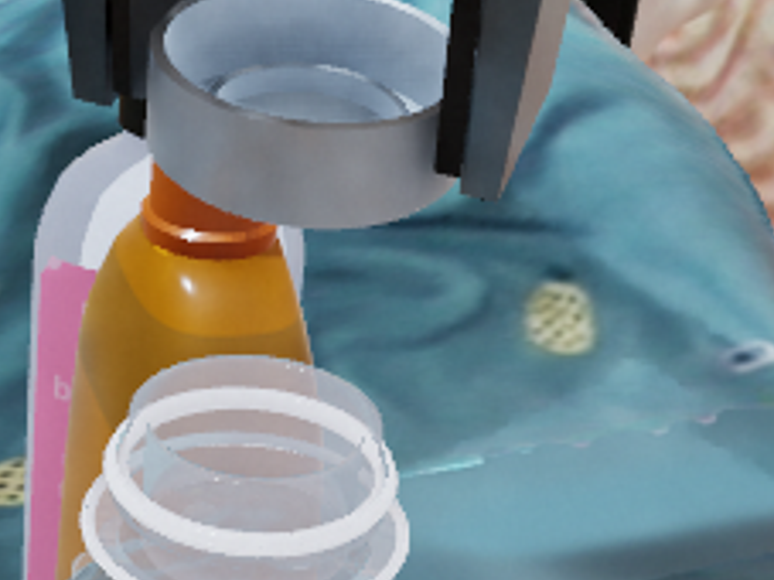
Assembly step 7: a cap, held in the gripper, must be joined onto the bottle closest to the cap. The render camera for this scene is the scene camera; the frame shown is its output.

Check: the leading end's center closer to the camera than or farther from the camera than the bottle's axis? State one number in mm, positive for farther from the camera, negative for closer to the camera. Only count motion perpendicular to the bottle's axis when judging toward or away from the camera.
-3.3

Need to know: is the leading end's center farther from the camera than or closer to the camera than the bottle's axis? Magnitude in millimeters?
closer, 3.3 mm

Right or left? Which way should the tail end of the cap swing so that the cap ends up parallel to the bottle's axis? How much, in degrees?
0 degrees

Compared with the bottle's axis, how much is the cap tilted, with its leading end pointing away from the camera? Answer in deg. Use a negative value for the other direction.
+6

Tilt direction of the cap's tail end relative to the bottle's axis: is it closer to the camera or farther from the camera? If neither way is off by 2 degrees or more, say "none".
closer
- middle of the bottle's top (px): (257, 417)
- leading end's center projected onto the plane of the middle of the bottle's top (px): (275, 434)
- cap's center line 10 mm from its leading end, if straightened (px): (313, 64)
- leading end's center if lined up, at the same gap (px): (284, 136)
